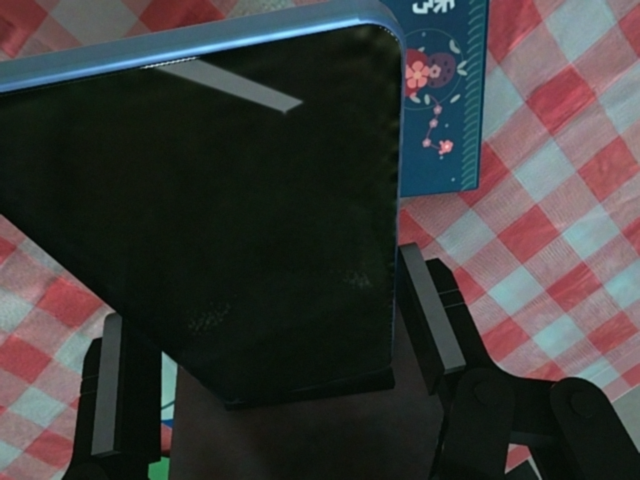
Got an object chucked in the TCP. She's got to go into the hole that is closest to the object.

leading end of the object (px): (308, 378)
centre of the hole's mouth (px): (309, 387)
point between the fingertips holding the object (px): (268, 285)
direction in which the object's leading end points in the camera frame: [0.12, 0.56, 0.82]
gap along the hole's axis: 11.2 mm
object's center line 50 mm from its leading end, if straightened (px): (297, 332)
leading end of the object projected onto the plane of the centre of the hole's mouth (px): (310, 386)
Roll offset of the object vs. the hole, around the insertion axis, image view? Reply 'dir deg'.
ccw 5
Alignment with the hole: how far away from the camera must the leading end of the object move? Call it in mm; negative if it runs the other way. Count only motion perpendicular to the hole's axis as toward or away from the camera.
-0.3
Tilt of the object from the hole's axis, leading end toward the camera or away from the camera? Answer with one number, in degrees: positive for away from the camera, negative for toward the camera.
1
